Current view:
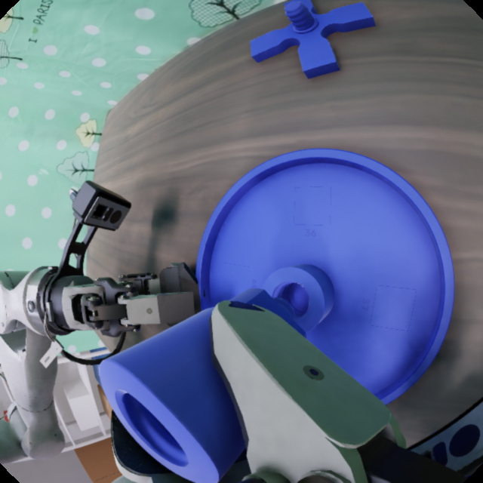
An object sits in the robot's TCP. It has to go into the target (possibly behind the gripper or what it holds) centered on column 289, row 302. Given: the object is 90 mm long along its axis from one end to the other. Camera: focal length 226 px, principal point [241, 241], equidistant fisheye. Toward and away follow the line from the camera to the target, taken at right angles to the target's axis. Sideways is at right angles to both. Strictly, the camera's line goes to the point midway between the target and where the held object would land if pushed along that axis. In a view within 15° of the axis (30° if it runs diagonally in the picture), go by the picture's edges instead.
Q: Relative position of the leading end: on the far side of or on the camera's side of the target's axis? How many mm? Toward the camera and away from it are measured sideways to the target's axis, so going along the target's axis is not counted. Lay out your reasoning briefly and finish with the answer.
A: Leading end at [279, 311], target at [289, 302]
Gap along the axis ≈ 17.7 mm
Pushed straight in, it lands at [292, 304]
Its miss has a component of 0.9 px towards the camera
Scale that way ≈ 1.45 px/mm
Offset = 0.9 / 1.45 = 0.6 mm
Answer: 0.6 mm to the camera's side

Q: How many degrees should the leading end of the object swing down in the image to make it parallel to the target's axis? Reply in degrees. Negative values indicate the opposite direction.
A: 10

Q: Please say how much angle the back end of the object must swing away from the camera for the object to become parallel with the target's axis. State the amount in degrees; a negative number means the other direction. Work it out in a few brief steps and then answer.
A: Leading end at [279, 311]
50 mm back along its center line: [230, 360]
If it were straight, that would be at [215, 342]
The difference has a component of 3.9 px towards the camera
At about 1.82 px/mm, that's 3.9 / 1.82 = 2.1 mm
Its back end leans asin(2.1 / 50) = 2° that way, so its leading end points away from the camera
Answer: 2
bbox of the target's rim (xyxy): [271, 281, 309, 321]
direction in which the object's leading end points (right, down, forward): [0.49, -0.10, 0.87]
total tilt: 10°
